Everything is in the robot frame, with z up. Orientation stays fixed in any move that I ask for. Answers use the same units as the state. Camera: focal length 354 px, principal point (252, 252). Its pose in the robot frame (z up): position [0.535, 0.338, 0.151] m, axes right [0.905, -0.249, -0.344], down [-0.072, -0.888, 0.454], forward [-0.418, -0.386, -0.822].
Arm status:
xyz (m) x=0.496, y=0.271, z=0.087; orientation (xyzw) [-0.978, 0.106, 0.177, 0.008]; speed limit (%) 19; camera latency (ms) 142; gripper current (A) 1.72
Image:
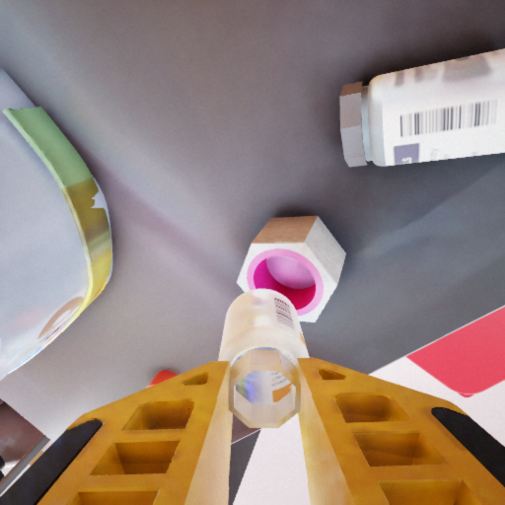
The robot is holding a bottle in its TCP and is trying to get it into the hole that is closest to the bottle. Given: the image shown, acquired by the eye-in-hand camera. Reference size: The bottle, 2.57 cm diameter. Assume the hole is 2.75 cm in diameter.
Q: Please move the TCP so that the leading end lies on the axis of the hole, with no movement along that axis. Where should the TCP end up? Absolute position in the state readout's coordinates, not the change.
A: x=0.495, y=0.268, z=0.087
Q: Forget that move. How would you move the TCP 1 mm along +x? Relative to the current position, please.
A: x=0.001, y=0.000, z=0.000
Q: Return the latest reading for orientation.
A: [-0.978, 0.106, 0.177, 0.008]
